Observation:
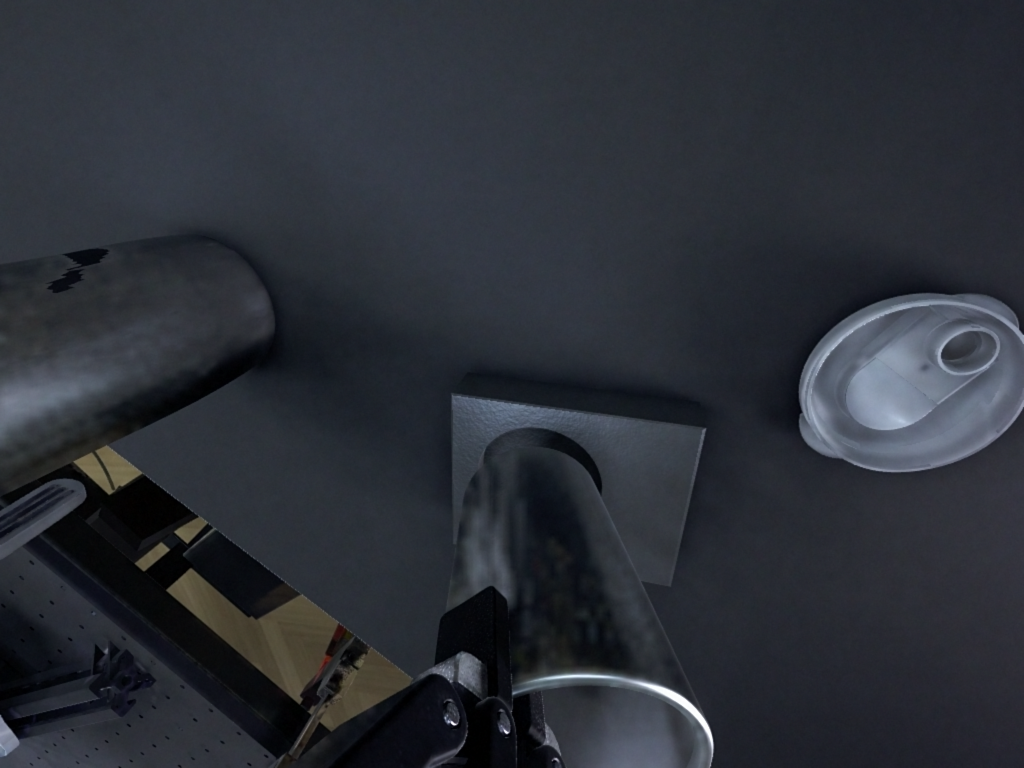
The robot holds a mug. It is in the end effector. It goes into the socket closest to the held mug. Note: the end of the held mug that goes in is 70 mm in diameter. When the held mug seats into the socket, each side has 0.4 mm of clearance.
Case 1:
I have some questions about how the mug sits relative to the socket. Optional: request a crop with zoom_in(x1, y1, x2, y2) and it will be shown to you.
zoom_in(220, 168, 820, 768)
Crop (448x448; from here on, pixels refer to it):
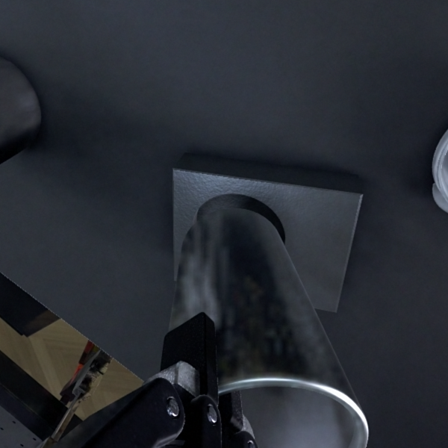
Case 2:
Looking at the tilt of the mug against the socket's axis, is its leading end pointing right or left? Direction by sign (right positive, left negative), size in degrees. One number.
-16.3
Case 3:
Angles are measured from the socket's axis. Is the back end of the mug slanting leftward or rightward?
It slants rightward.
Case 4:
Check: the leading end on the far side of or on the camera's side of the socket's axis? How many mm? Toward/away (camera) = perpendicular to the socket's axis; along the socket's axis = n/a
Camera's side, 4.8 mm
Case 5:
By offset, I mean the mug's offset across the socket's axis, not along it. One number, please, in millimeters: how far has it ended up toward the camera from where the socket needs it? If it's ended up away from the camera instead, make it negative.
+4.8 mm
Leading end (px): [231, 249]
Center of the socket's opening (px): [237, 235]
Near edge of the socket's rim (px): [250, 196]
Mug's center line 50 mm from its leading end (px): [239, 304]
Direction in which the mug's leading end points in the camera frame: [-0.06, -0.42, 0.91]
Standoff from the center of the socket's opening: 23.8 mm
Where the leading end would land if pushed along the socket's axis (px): [237, 230]
